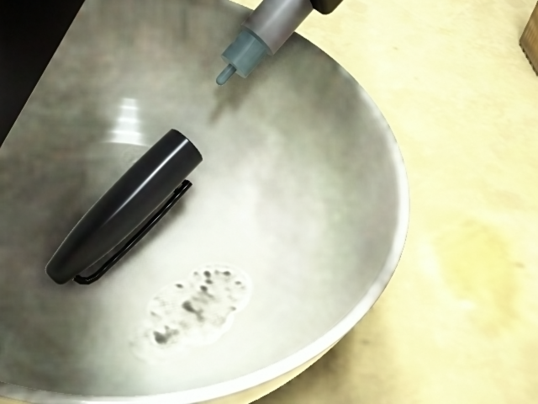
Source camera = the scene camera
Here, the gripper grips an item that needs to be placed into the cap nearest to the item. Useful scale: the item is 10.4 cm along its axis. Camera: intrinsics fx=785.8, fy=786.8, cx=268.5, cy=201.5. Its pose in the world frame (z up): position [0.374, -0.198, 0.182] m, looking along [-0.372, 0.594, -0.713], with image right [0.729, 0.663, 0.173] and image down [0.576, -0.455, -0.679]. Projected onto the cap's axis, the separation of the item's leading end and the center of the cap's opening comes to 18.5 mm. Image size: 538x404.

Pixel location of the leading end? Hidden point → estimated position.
(217, 84)
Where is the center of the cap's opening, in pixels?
(187, 144)
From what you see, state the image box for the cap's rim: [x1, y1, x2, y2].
[173, 130, 201, 158]
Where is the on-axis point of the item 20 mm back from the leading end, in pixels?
(264, 31)
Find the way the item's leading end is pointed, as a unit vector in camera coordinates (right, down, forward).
[-0.66, 0.75, -0.06]
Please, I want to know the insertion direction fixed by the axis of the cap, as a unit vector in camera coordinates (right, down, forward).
[-0.67, 0.71, -0.22]
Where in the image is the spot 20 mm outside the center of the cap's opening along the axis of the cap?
(236, 95)
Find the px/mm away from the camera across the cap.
0.7
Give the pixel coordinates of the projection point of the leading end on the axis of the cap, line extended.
(233, 98)
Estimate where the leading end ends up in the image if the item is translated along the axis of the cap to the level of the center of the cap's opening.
(171, 129)
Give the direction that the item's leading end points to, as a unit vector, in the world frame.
[-0.02, -0.81, -0.58]
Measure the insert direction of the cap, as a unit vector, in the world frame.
[0.00, -0.90, -0.44]
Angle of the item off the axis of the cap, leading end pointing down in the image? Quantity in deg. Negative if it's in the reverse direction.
4
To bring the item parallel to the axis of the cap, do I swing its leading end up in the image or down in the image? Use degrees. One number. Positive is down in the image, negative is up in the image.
-4
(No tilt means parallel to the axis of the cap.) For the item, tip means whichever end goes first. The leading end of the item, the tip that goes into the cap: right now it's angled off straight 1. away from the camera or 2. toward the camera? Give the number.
1
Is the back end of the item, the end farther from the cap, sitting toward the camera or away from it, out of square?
Toward the camera
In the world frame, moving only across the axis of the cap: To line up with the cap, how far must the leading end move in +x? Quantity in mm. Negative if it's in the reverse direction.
5.7
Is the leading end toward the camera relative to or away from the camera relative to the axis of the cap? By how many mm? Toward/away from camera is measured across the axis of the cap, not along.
Away, 1.2 mm
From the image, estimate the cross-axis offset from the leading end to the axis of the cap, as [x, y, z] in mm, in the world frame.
[5.7, 0.9, -1.8]
